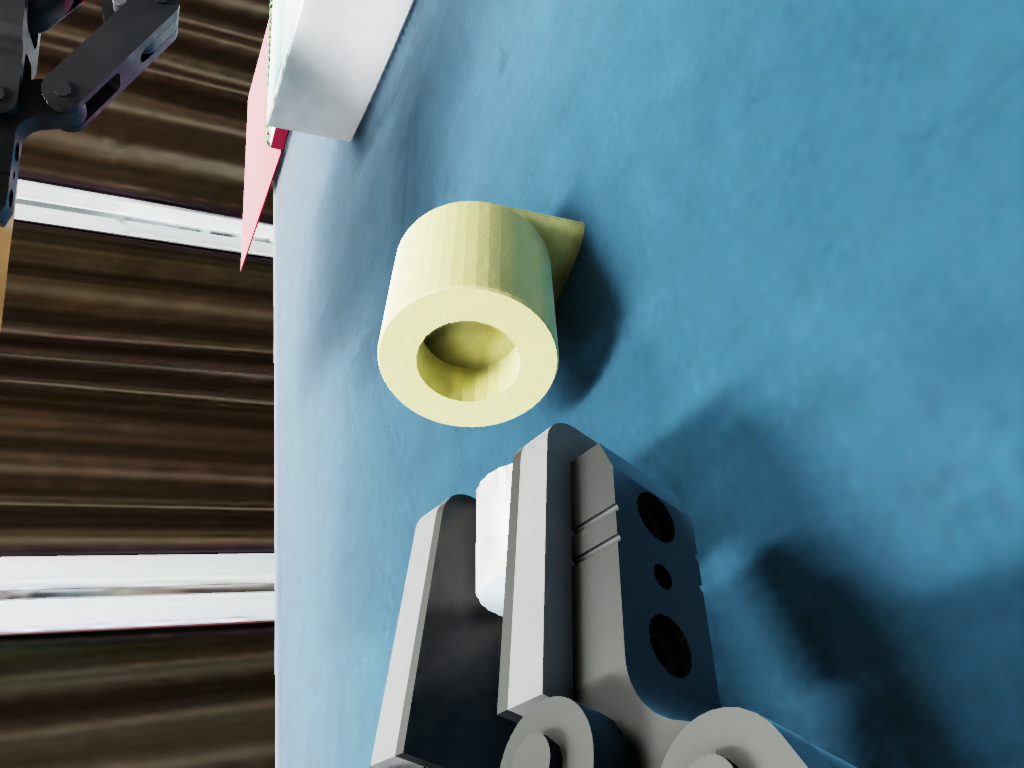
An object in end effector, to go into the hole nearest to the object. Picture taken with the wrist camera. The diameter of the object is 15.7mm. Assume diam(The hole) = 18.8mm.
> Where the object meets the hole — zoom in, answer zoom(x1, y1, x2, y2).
zoom(330, 220, 730, 620)
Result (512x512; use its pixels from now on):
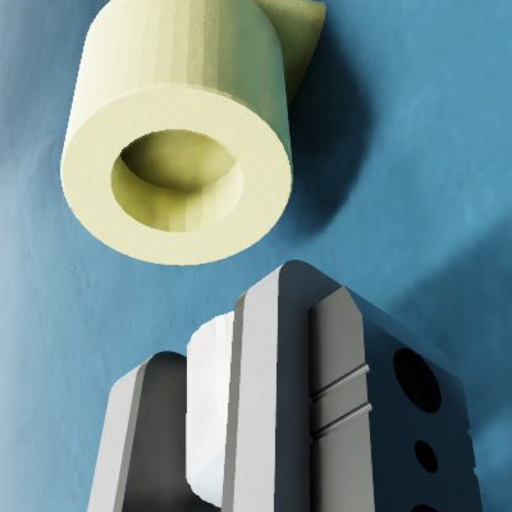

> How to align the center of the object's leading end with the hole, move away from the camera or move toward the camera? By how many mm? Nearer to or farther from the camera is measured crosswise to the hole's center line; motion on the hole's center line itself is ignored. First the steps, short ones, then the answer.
Leading end at (256, 348), hole at (177, 183)
Gap along the axis ≈ 33.3 mm
Pushed straight in, it lands at (249, 167)
Its miss has a component of 16.3 px toward the camera
Scale that way ≈ 5.53 px/mm
Offset = 16.3 / 5.53 = 2.9 mm
Final answer: Away, 2.9 mm

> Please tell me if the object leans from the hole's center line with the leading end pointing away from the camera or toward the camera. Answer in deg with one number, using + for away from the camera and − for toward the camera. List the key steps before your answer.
If it were straight, the object would be seen about 49° from end-on
It's seen about 55° from end-on
Its tail end leans 55 - 49 = 6° away from the camera, so its leading end points toward the camera
Final answer: -6

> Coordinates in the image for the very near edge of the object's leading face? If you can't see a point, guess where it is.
(259, 306)

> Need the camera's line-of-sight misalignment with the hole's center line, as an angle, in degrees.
39°

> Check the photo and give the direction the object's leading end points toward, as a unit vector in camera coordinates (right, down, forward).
[-0.03, -0.73, 0.68]
